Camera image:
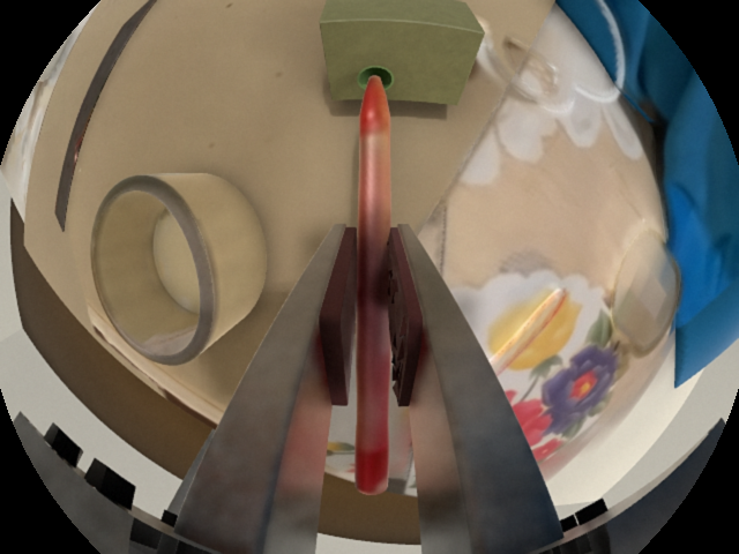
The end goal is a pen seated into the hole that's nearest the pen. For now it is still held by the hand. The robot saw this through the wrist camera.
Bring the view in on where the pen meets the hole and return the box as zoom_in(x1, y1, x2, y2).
zoom_in(300, 0, 480, 180)
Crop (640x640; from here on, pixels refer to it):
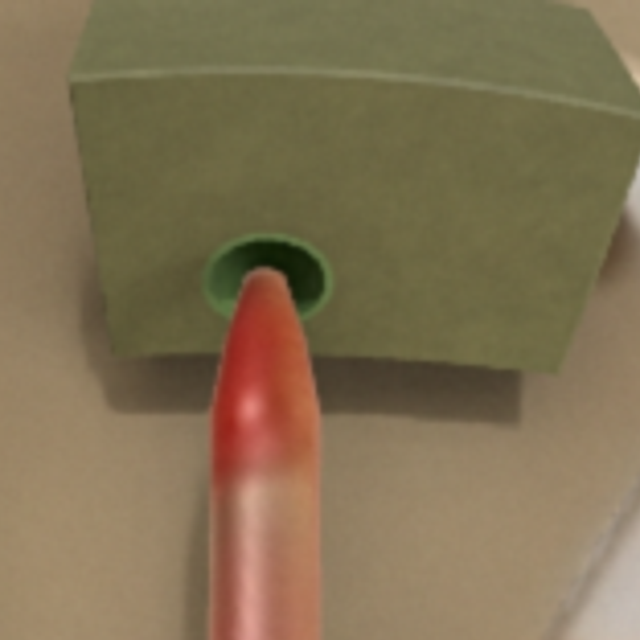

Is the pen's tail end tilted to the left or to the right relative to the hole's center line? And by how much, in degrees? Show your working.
Leading end at (264, 281)
30 mm back along its center line: (265, 511)
If it were straight, that would be at (265, 484)
The difference has a component of 0.3 px to the left
At about 11.22 px/mm, that's 0.3 / 11.22 = 0.0 mm
Its tail end leans asin(0.0 / 30) = 0° that way
So: 0°

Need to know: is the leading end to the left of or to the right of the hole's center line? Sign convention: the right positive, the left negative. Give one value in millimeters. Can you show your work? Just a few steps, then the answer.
Leading end at (264, 281), hole at (267, 282)
Gap along the axis ≈ 8.0 mm
Pushed straight in, it lands at (264, 241)
Its miss has a component of 2.5 px to the left
Scale that way ≈ 8.98 px/mm
Offset = 2.5 / 8.98 = 0.3 mm
So: -0.3

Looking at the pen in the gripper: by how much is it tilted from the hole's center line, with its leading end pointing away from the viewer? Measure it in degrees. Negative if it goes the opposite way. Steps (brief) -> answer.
If it were straight, the pen would be seen about 38° from end-on
It's seen about 46° from end-on
Its tail end leans 46 - 38 = 8° away from the viewer, so its leading end points toward the viewer
So: -8

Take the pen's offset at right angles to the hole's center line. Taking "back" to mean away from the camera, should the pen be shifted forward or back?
back

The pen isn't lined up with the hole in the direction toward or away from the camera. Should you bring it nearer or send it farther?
Farther

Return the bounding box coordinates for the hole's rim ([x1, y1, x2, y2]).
[209, 239, 325, 322]

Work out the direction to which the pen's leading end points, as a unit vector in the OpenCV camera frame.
[0.01, -1.00, 0.02]
